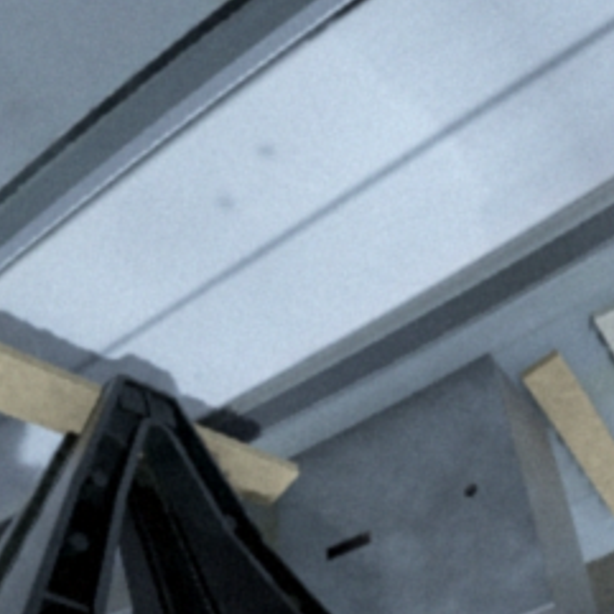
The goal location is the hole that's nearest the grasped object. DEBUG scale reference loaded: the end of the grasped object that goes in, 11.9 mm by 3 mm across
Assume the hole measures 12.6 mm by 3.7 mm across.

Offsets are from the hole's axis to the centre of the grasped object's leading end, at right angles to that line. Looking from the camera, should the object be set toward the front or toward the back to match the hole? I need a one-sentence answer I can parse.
It should be set toward the back.
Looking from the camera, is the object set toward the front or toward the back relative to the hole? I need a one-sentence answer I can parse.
It is set toward the front.
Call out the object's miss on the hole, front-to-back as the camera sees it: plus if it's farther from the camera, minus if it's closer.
-8 mm
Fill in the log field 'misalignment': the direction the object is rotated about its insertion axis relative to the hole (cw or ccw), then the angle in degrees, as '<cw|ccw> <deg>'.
ccw 10.1
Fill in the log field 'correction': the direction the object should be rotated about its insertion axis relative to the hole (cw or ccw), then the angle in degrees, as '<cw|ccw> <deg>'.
cw 10.1
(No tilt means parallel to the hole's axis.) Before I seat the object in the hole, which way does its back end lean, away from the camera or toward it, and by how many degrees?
Away from the camera, by 1.6 degrees.
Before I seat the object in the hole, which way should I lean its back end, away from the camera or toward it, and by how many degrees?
Toward the camera, by 1.6 degrees.
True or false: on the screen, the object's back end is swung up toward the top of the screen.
False
